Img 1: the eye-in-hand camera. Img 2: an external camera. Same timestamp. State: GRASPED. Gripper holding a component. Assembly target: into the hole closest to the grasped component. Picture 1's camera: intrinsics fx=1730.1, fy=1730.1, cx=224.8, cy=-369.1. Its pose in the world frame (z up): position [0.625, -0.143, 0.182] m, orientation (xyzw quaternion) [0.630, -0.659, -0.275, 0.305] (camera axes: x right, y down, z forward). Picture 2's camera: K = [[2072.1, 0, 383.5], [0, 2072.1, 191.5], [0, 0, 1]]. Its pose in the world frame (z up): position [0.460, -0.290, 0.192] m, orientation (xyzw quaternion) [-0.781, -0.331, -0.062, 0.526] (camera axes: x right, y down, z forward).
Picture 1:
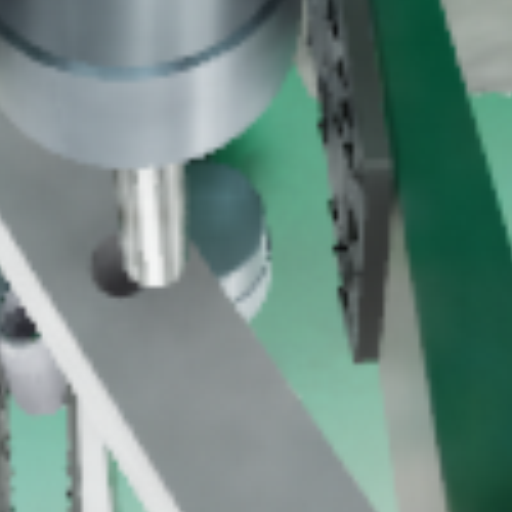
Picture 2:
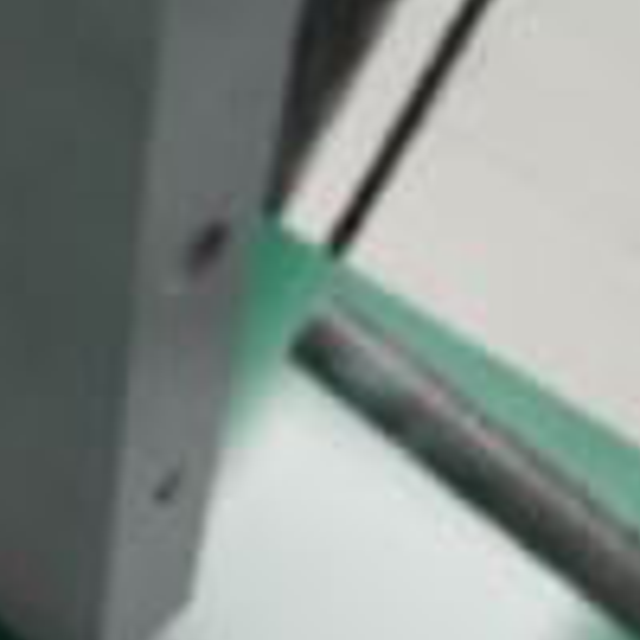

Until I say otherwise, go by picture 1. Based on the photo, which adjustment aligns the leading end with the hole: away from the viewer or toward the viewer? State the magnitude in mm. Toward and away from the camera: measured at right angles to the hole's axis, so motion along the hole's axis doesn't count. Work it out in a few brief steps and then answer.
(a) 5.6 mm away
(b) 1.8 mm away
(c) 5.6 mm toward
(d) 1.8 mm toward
Picture 1: leading end at (155, 254), hole at (122, 264)
Picture 2: leading end at (316, 327), hole at (197, 258)
Let g be the gap along the axis, d the offset away from picture 1's camera, and s the offset to the right in picture 1
s ≈ 4.2 mm
In picture 1 it looks 0.3 mm out along the axis: 0.37 g + 0.93 d - 0.02 s = 0.3
In picture 2 it looks 12.3 mm out along the axis: 0.95 g + 0.19 d - 0.24 s = 12.3
Solving: g = 15.1 mm, d = -5.6 mm
=> a

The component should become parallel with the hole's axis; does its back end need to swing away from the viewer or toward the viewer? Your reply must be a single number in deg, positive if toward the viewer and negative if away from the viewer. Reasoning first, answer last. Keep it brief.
If it were straight, the component would be seen about 22° from end-on
It's seen about 22° from end-on
Its back end leans 22 - 22 = 0°
=> 0

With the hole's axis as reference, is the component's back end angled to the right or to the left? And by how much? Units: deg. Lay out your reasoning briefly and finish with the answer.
Leading end at (155, 254)
50 mm back along its center line: (140, 57)
If it were straight, that would be at (130, 60)
The difference has a component of 10.2 px to the right
At about 9.92 px/mm, that's 10.2 / 9.92 = 1.0 mm
Its back end leans asin(1.0 / 50) = 1° that way, so its leading end points to the left
=> 1 degree right

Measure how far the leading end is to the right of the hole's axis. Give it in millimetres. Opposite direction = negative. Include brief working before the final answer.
Leading end at (155, 254), hole at (122, 264)
Gap along the axis ≈ 15.0 mm
Pushed straight in, it lands at (161, 300)
Its miss has a component of 32.6 px to the right
Scale that way ≈ 7.73 px/mm
Offset = 32.6 / 7.73 = 4.2 mm
=> +4.2
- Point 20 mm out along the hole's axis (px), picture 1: (112, 200)
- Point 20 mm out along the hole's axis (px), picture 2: (359, 385)
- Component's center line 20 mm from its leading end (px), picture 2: (487, 466)
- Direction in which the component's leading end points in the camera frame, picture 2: [-0.76, -0.59, 0.27]
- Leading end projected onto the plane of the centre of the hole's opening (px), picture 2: (191, 230)
